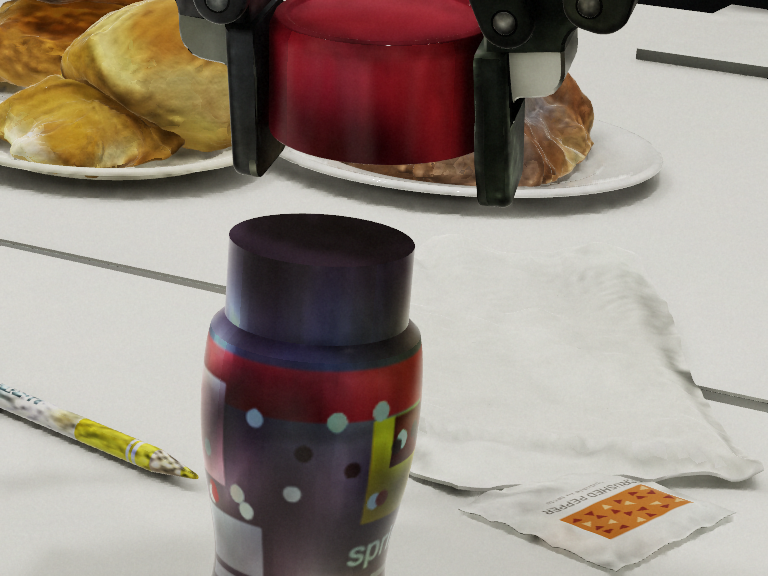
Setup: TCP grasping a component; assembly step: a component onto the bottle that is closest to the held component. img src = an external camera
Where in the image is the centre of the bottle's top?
(321, 237)
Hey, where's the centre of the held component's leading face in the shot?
(382, 128)
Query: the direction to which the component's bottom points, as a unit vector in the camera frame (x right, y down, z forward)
[-0.03, 0.92, 0.40]
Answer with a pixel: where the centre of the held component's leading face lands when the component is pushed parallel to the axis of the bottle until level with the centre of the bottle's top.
(376, 220)
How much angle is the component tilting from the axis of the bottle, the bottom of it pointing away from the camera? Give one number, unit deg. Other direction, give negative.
6
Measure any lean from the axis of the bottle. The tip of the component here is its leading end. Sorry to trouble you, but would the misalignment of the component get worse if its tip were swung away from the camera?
Yes
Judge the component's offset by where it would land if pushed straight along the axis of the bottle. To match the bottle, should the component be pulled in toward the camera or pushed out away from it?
Pulled in
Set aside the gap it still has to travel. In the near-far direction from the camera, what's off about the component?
It's too far from the camera.
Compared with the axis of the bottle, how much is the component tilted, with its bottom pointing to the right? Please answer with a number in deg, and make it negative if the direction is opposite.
2
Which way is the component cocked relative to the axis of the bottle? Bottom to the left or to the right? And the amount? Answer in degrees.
Right, 2°
